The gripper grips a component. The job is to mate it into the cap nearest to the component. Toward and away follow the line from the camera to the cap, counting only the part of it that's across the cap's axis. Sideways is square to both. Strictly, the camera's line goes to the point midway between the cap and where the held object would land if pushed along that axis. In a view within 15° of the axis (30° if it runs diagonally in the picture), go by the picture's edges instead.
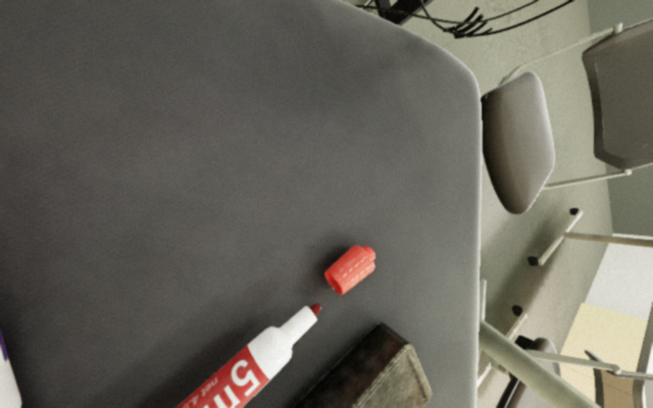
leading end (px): [319, 305]
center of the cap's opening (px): [333, 283]
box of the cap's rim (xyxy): [325, 273, 341, 293]
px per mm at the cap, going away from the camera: 0.5
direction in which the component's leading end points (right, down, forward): [0.74, -0.53, 0.40]
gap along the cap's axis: 14.4 mm
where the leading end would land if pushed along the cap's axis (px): [340, 286]
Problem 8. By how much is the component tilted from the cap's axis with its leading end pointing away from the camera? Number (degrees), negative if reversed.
-3
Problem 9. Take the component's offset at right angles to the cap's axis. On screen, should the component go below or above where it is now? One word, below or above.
above
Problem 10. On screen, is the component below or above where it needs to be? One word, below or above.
below
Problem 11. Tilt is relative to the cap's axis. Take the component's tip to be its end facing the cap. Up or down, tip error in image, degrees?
Up 2°
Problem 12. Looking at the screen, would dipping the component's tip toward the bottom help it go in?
Yes
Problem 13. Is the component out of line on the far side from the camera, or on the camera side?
On the camera side, 6.5 mm.
